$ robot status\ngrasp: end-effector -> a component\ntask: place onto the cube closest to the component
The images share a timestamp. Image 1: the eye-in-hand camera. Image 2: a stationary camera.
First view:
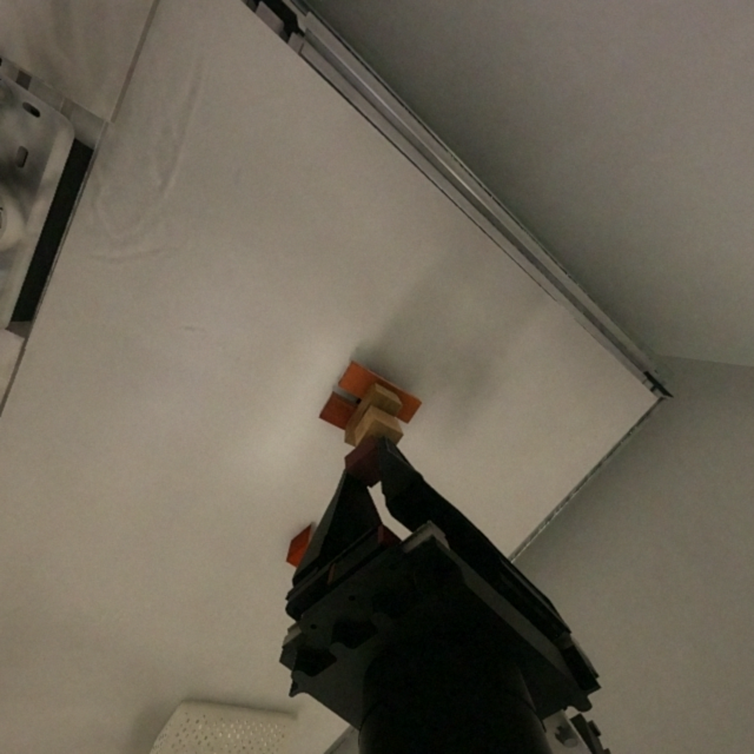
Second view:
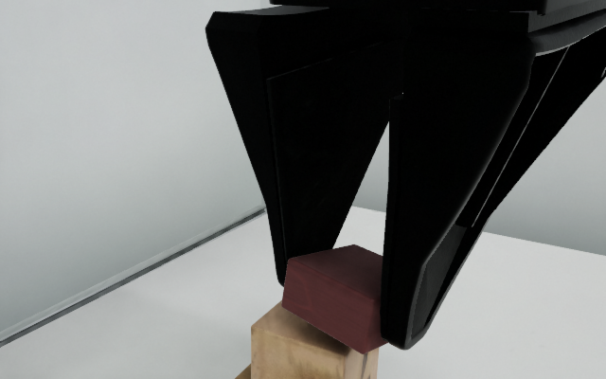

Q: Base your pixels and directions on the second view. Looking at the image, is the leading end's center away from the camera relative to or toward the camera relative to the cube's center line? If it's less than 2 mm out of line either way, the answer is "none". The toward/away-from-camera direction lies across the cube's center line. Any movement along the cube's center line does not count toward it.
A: toward

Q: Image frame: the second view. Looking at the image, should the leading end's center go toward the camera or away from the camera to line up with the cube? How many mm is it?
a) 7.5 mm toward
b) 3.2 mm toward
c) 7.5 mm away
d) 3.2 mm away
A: c

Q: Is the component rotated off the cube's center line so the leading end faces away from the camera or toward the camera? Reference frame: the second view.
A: toward

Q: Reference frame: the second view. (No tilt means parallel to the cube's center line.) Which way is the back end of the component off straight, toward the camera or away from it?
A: Away from the camera, by 5°.

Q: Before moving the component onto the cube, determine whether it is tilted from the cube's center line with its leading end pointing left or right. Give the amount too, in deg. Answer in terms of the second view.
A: left, 7°

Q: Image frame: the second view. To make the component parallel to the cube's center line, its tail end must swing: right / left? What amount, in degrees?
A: left, 7°

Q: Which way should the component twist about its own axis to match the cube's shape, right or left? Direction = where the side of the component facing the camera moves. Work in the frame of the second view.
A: right

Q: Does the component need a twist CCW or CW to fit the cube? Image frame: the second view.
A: It needs a 16° twist CCW.

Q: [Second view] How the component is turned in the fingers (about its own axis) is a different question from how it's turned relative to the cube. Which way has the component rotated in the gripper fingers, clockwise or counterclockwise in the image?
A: Clockwise

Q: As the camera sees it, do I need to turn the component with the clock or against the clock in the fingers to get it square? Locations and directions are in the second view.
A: against

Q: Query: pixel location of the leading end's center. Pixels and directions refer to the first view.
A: [369, 454]

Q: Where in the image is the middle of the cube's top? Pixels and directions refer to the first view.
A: [380, 441]

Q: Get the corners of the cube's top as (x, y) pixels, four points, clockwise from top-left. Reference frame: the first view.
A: [374, 418], [404, 434], [385, 462], [355, 448]

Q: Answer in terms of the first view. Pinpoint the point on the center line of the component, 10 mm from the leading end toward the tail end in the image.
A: [371, 464]

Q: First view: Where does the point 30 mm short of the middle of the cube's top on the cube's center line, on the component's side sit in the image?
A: [386, 465]

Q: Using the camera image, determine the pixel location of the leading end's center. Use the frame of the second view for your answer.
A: [353, 317]

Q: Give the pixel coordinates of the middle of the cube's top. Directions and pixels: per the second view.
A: [318, 315]

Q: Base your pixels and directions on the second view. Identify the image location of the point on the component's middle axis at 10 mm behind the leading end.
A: [359, 283]

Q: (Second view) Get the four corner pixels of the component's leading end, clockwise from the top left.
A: [279, 307], [346, 286], [426, 326], [362, 356]

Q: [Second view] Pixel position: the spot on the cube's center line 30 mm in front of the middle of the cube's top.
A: [321, 219]

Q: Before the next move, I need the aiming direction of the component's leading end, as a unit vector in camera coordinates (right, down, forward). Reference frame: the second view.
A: [-0.15, 0.96, 0.22]

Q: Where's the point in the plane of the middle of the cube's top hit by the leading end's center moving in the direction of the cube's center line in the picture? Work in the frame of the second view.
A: [352, 330]

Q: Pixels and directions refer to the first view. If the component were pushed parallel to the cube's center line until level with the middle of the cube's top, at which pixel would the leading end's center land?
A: [369, 451]

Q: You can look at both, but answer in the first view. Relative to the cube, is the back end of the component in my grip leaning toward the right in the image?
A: Yes

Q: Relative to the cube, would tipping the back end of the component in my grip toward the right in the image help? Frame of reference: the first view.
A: No
